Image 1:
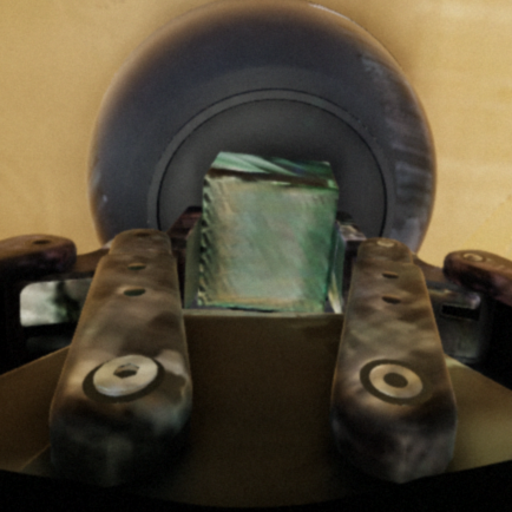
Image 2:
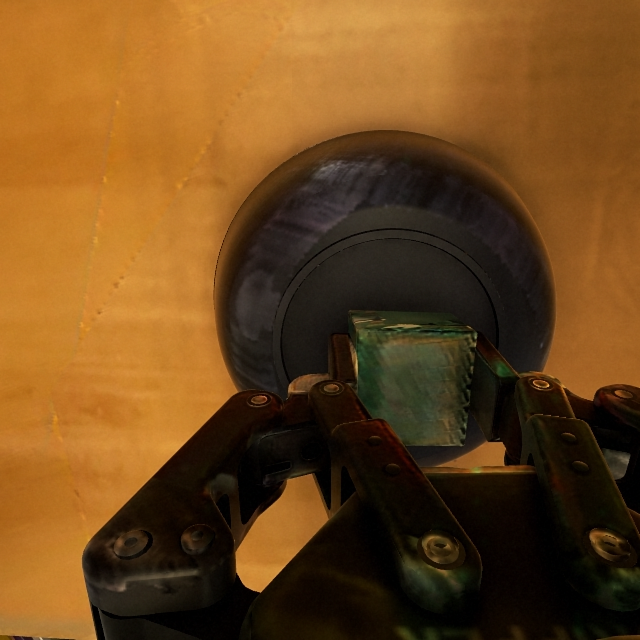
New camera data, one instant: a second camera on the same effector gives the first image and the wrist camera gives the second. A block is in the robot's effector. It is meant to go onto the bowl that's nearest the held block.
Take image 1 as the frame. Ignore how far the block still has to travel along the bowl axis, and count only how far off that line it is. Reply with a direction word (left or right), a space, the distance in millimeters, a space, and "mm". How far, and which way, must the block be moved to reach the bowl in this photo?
right 3 mm

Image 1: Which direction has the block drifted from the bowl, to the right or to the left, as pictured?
It has drifted to the left.

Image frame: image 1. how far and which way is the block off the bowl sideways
3 mm left

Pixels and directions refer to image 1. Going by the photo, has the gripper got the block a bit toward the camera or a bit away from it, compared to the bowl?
A bit toward the camera, 4 mm.

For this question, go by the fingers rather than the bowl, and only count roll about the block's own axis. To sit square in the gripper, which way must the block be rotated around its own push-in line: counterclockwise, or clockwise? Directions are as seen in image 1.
It must be rotated counterclockwise, by 2 degrees.

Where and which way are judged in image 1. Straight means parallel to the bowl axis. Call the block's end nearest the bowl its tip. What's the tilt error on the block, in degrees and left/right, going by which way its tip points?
5° right
